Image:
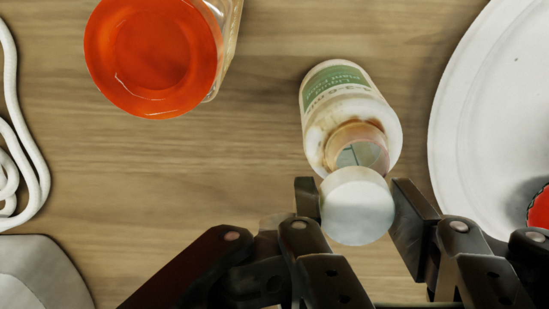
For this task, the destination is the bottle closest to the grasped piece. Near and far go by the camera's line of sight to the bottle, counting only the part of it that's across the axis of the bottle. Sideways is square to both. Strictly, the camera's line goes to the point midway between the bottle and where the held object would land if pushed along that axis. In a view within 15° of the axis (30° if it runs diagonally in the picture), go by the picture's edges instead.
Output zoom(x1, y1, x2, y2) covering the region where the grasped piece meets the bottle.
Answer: zoom(240, 100, 410, 270)
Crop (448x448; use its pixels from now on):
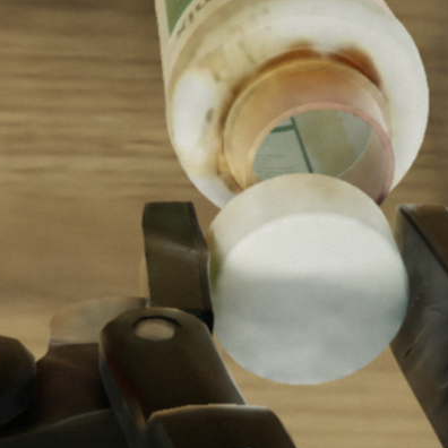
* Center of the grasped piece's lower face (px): x=295, y=259
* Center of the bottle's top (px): x=319, y=171
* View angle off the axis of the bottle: 27°
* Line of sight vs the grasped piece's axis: 32°
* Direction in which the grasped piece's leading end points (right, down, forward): [-0.01, -0.42, 0.91]
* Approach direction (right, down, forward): [0.01, -0.41, 0.91]
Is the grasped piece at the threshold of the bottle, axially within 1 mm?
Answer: No
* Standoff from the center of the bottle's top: 13.2 mm
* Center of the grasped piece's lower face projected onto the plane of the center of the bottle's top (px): x=283, y=215
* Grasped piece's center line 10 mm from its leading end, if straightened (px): x=306, y=296
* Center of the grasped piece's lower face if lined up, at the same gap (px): x=335, y=213
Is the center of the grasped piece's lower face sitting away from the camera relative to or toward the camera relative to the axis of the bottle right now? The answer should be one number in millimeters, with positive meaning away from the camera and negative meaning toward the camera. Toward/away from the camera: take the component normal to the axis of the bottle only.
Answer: 5.0
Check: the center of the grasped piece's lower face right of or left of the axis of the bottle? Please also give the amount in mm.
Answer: Left, 7.1 mm
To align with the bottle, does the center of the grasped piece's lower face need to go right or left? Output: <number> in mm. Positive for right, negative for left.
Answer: 7.1
